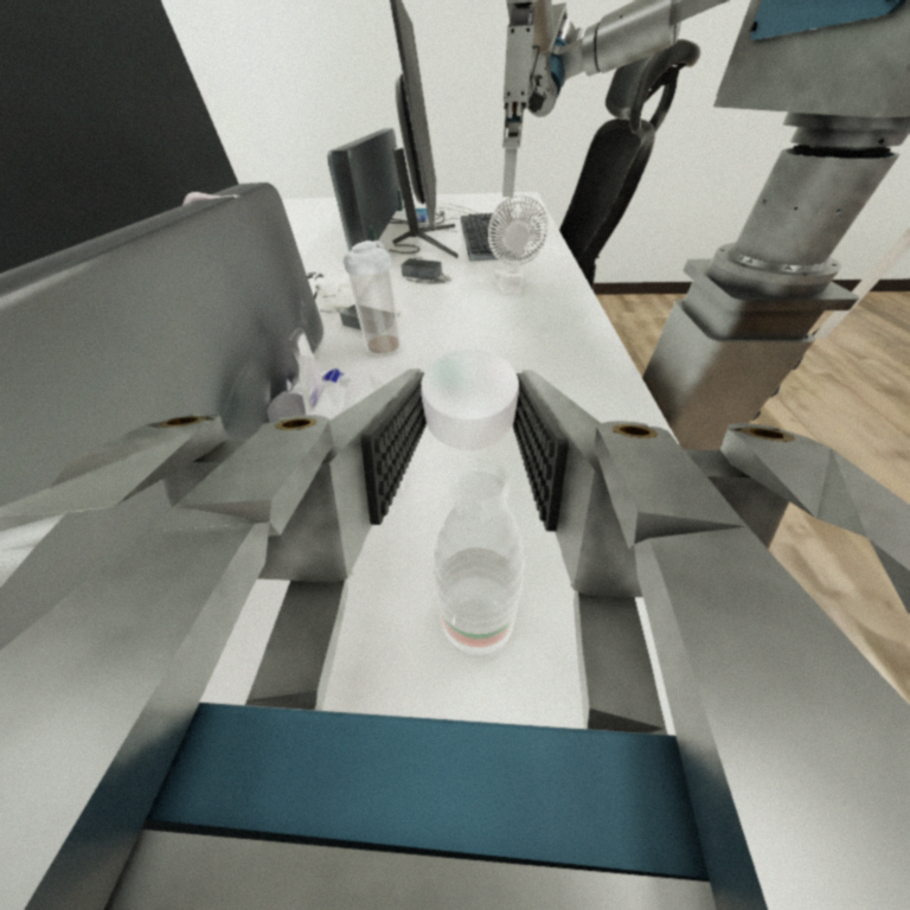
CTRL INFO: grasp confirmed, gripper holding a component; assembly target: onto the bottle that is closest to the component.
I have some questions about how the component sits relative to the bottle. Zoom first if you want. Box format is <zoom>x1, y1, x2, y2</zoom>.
<zoom>330, 310, 570, 550</zoom>
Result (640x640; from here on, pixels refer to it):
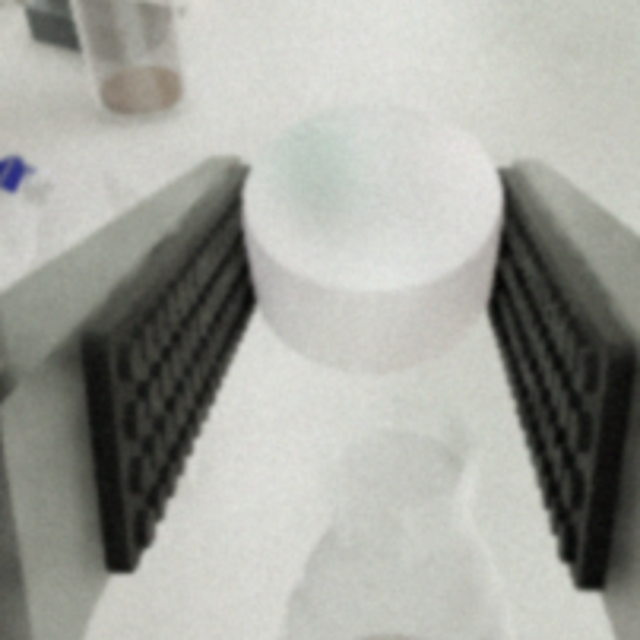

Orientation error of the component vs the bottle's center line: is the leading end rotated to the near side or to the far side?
Far side

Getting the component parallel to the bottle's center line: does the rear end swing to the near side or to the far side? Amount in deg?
11° to the far side
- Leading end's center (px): (371, 283)
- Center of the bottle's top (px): (398, 448)
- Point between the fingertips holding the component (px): (373, 236)
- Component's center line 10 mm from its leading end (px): (371, 236)
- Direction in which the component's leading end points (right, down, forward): [0.03, 0.54, 0.84]
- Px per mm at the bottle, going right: 5.9
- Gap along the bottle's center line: 37 mm
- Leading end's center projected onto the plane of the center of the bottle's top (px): (371, 447)
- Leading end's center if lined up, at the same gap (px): (404, 284)
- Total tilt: 11°
